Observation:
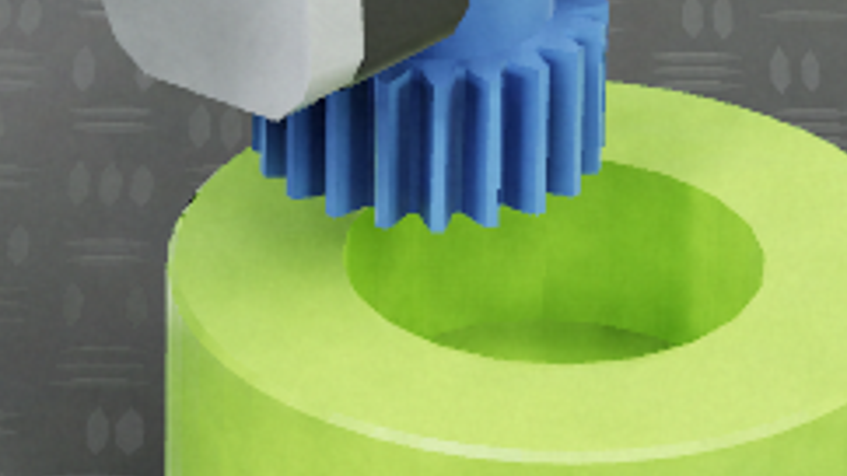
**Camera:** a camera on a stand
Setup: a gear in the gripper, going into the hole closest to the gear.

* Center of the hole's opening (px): [553, 258]
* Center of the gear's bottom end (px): [428, 146]
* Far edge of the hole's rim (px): [555, 156]
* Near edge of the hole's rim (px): [552, 364]
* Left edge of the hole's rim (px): [342, 252]
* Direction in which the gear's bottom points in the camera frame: [-0.03, 0.86, 0.50]
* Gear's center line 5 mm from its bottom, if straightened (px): [429, 76]
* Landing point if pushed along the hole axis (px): [426, 235]
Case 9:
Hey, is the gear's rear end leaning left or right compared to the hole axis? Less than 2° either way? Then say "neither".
neither
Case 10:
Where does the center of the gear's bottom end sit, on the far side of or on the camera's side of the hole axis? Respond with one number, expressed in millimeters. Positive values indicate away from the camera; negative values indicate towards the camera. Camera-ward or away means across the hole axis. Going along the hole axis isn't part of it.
2.5
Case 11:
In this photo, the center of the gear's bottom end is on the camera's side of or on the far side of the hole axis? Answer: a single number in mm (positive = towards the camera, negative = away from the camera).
-2.5
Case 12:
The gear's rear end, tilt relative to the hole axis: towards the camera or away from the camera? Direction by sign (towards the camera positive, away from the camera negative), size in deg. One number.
0
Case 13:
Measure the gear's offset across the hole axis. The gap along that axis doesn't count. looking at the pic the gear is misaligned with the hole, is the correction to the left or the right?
to the right
